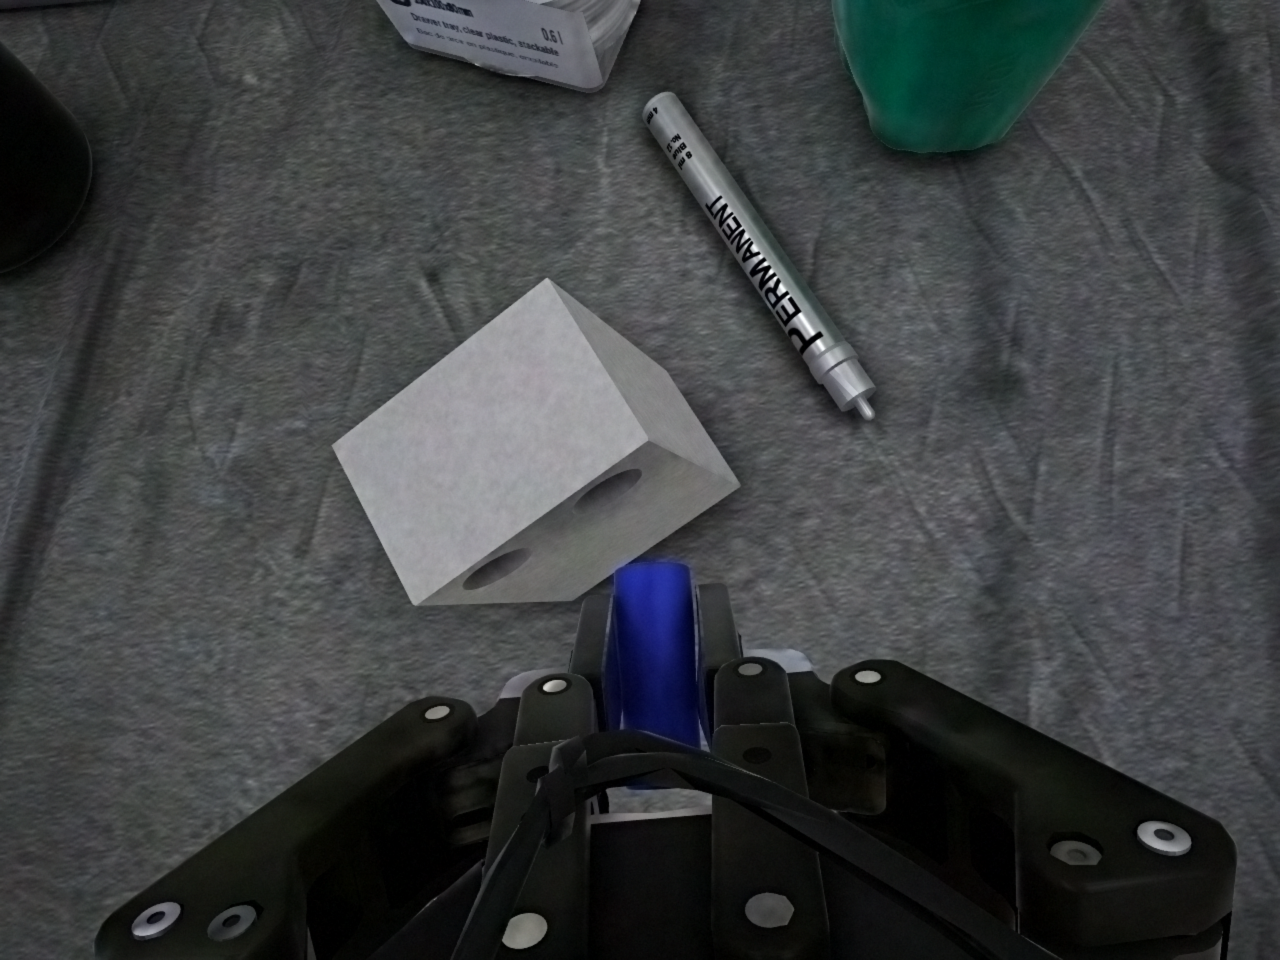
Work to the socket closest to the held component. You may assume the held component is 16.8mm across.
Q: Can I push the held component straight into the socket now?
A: Not yet. Tilt the held component's back end 27° right, pivoting on its leading end. Then guide it straight in.

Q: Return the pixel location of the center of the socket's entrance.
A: (607, 491)

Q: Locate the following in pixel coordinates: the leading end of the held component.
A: (651, 568)

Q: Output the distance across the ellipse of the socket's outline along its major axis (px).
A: 80

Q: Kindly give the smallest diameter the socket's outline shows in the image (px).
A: 22

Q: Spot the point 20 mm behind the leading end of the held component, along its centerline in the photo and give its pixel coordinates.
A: (657, 661)

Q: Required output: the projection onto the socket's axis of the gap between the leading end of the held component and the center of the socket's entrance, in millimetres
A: 20.0

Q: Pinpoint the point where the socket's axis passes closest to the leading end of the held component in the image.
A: (653, 567)

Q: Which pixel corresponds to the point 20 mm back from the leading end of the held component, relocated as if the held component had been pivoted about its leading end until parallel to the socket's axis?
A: (699, 647)

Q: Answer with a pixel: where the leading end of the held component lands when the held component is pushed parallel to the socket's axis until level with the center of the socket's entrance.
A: (606, 492)
